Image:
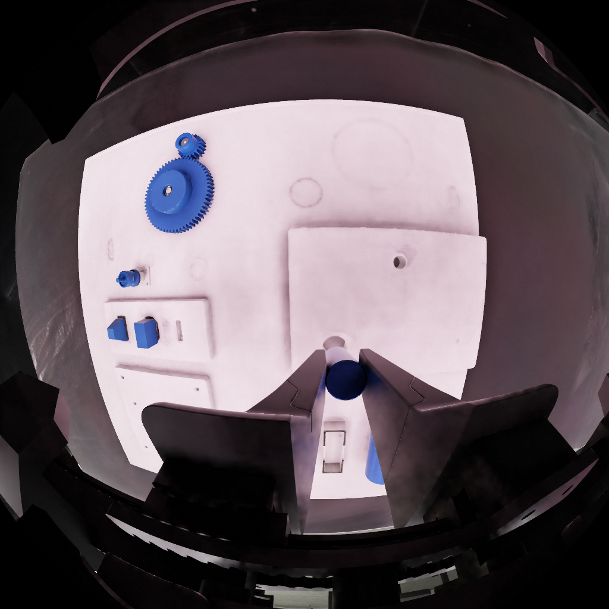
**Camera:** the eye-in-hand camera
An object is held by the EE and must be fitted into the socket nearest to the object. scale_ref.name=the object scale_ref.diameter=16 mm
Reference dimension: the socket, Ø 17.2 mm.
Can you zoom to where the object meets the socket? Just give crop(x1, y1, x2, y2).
crop(270, 290, 430, 450)
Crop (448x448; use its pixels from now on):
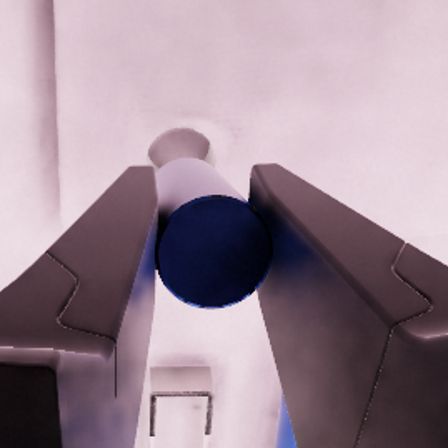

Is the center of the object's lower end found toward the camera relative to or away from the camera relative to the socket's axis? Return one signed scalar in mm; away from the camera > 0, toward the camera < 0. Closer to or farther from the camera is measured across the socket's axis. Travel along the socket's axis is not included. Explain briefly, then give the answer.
Leading end at (186, 196), socket at (180, 160)
Gap along the axis ≈ 31.8 mm
Pushed straight in, it lands at (178, 146)
Its miss has a component of 14.3 px toward the camera
Scale that way ≈ 3.79 px/mm
Offset = 14.3 / 3.79 = 3.8 mm
=> -3.8

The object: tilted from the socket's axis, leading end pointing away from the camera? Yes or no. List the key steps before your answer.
Leading end at (186, 196)
50 mm back along its center line: (214, 253)
If it were straight, that would be at (210, 332)
The difference has a component of 71.5 px toward the camera
At about 6.17 px/mm, that's 71.5 / 6.17 = 11.6 mm
Its rear end leans asin(11.6 / 50) = 13° that way, so its leading end points away from the camera
=> Yes

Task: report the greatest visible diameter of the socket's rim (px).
69

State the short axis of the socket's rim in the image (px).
64

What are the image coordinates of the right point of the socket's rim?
(215, 154)

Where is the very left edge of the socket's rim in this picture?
(146, 166)

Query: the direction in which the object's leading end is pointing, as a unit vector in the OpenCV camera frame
[0.05, 0.07, 1.00]

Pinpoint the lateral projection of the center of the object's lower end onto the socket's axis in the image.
(190, 212)
